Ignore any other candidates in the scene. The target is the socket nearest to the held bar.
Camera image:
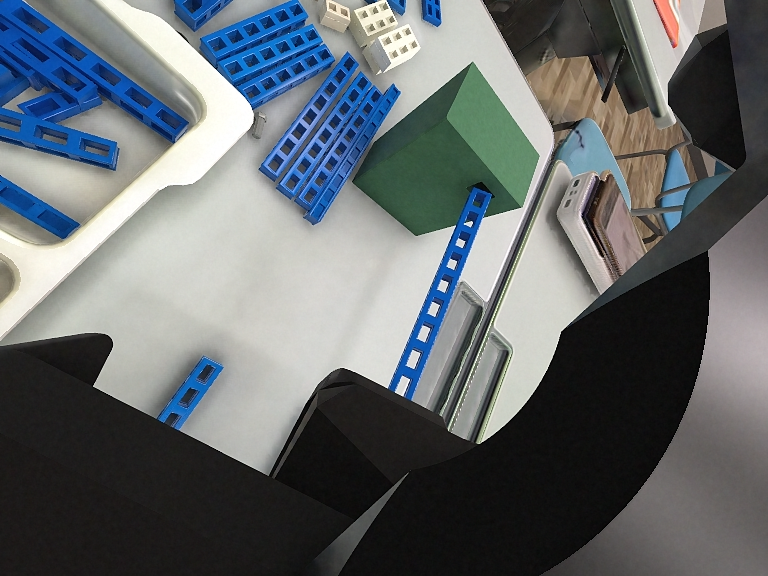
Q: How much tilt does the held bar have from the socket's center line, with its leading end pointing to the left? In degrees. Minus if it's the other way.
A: -1
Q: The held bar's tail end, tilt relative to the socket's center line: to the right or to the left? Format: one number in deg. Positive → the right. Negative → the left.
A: -1
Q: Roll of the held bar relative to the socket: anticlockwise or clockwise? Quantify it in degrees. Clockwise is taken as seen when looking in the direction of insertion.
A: 33° anticlockwise
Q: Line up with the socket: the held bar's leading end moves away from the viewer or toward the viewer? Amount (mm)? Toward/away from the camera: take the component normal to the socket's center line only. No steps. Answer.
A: 2.7 mm away
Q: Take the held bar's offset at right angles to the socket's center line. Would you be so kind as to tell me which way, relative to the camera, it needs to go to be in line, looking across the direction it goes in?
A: Away from the camera
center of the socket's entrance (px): (480, 192)
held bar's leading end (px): (480, 194)
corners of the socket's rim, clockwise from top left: (465, 187), (481, 181), (495, 197), (479, 202)
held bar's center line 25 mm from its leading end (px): (463, 236)
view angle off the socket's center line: 51°
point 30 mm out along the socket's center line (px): (461, 241)
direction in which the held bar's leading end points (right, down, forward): [0.41, -0.86, 0.29]
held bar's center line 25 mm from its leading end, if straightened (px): (464, 236)
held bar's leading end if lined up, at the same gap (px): (478, 198)
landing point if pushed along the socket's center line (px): (482, 189)
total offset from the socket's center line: 2.7 mm
